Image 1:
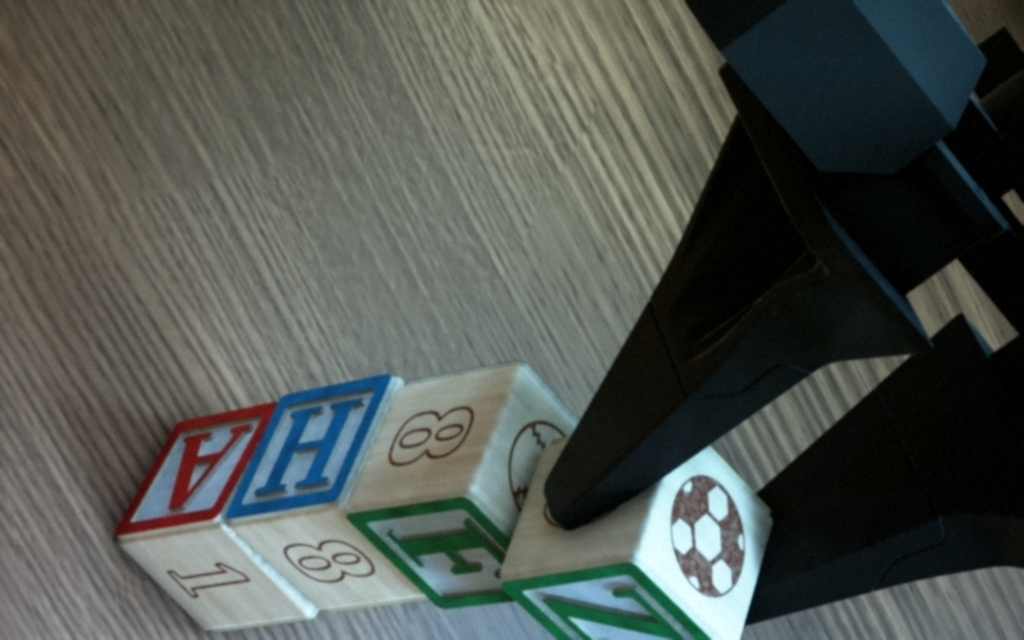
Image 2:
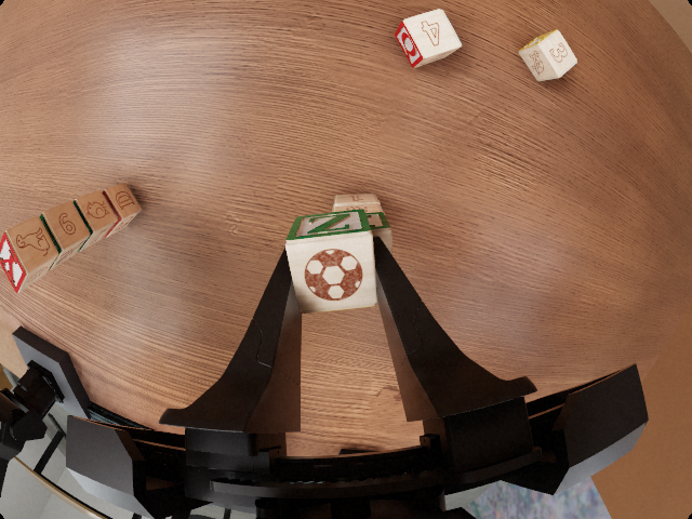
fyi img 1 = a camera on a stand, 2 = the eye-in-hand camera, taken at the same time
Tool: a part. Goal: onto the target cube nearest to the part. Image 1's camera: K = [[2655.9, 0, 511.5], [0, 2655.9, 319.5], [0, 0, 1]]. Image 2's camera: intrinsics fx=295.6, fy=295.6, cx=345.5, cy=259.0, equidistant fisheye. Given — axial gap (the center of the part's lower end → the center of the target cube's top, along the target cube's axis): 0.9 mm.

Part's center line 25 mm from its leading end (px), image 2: x=333, y=269
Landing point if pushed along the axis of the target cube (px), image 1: x=565, y=559
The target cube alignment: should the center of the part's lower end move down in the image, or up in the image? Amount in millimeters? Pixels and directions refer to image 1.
Up, 14.5 mm
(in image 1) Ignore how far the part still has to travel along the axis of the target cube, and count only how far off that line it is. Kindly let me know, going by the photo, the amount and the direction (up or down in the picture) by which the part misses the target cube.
Down, 14.5 mm
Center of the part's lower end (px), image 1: x=570, y=558
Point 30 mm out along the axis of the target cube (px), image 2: x=366, y=294
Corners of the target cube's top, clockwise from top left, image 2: x=324, y=233, x=392, y=227, x=394, y=287, x=331, y=292
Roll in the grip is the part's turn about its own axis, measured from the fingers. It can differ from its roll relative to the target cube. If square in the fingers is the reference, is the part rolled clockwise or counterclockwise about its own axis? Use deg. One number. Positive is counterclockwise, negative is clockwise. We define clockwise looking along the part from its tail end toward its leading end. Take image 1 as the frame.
0
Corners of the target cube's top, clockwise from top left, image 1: x=523, y=355, x=620, y=459, x=569, y=597, x=466, y=494
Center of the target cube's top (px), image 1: x=546, y=476
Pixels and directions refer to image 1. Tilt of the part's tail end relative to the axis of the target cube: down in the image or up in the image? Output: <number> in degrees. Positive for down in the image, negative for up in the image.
-1
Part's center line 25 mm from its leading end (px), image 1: x=686, y=540
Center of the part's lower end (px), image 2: x=334, y=244
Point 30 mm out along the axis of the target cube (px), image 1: x=684, y=453
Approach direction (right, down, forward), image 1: [-0.75, 0.16, 0.64]
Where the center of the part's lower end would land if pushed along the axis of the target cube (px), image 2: x=334, y=243
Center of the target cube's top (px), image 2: x=360, y=261
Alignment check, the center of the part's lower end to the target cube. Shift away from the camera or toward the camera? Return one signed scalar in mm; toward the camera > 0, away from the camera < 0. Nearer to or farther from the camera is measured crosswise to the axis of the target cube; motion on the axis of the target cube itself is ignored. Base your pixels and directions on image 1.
1.9
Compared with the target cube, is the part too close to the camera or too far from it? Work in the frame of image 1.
Too far
